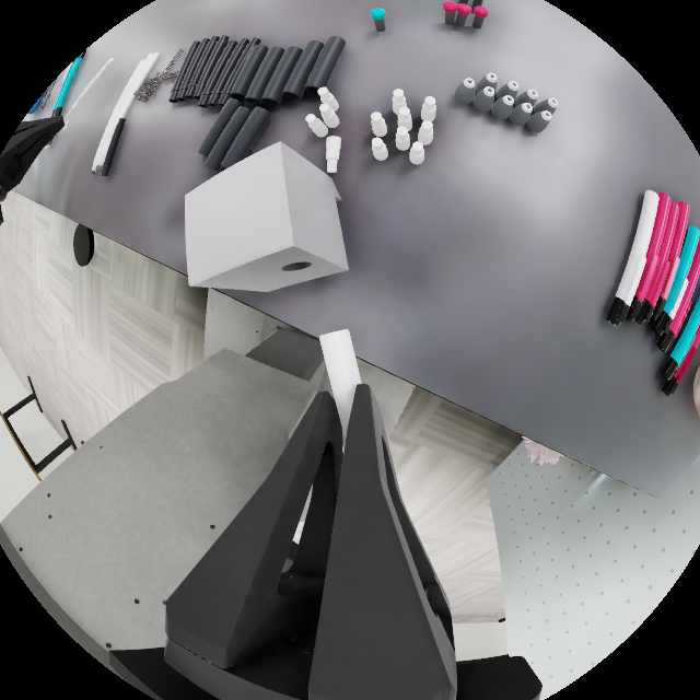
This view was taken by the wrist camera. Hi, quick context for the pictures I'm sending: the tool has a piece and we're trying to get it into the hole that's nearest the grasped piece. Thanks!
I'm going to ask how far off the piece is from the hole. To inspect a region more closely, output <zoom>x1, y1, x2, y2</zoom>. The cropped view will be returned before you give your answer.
<zoom>240, 220, 470, 450</zoom>
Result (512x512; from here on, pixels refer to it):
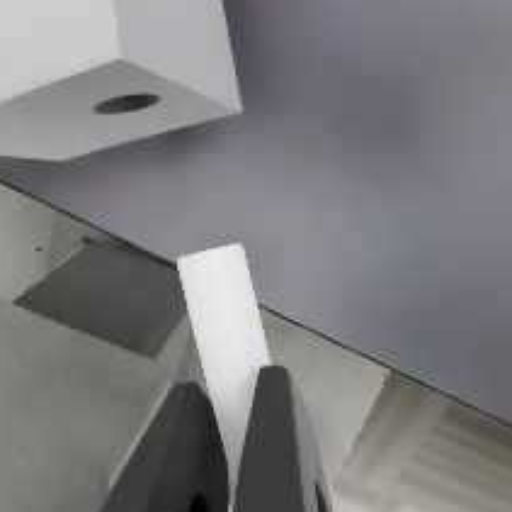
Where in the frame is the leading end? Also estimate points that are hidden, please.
(208, 251)
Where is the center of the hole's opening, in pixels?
(126, 104)
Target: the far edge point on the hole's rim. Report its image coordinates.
(129, 112)
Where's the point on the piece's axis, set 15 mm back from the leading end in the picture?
(233, 354)
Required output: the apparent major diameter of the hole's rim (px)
70
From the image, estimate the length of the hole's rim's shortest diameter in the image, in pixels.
17
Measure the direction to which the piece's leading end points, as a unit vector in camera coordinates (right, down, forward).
[-0.23, -0.97, -0.06]
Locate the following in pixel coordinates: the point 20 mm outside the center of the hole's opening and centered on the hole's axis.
(149, 239)
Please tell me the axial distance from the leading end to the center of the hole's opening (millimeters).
23.2
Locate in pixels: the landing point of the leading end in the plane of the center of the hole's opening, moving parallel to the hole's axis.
(180, 91)
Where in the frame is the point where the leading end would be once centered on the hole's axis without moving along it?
(153, 261)
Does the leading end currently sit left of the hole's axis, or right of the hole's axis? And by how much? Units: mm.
8.0 mm right
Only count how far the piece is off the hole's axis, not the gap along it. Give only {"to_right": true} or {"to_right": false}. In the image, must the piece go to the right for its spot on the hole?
{"to_right": false}
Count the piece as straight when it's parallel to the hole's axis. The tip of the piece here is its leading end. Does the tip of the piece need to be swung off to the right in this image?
Yes.
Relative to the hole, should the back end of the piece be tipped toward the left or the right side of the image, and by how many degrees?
Toward the left side, 3 degrees
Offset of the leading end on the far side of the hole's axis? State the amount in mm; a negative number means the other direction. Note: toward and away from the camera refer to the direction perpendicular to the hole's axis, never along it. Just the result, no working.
-2.1
